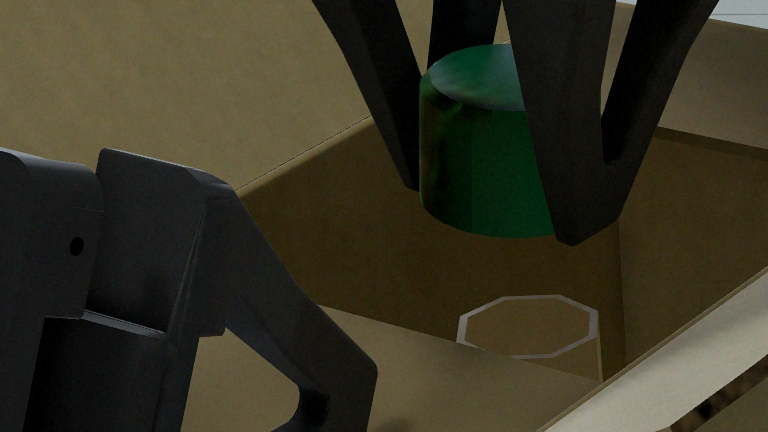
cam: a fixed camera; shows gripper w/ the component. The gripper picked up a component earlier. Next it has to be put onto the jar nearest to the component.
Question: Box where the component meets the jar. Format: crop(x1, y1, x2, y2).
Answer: crop(300, 0, 720, 420)
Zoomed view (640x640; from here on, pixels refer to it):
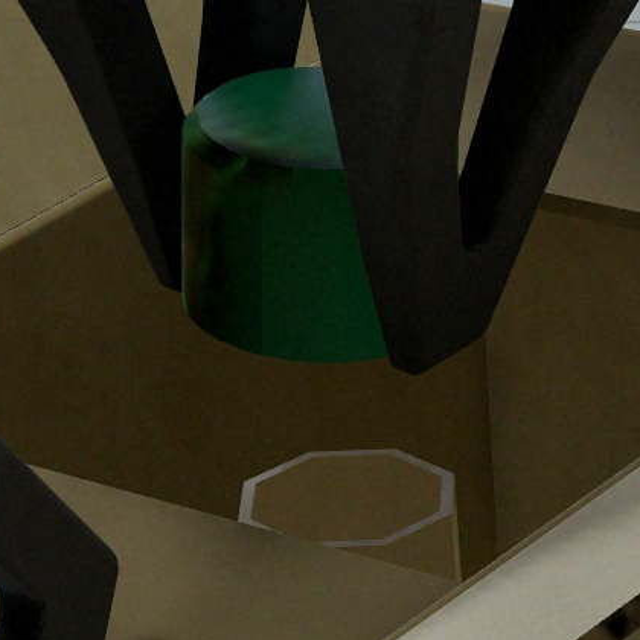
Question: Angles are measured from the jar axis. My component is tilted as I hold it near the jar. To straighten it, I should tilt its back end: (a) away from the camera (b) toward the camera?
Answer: a
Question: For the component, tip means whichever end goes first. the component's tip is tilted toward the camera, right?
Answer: no
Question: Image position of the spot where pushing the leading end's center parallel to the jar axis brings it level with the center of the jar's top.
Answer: (332, 501)
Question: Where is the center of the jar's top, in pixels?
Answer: (346, 496)
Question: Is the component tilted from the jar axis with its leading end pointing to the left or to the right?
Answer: left
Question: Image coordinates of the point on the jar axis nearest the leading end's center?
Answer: (332, 295)
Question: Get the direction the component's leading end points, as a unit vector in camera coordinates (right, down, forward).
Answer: [0.00, 0.89, 0.45]
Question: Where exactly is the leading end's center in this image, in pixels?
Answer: (318, 300)
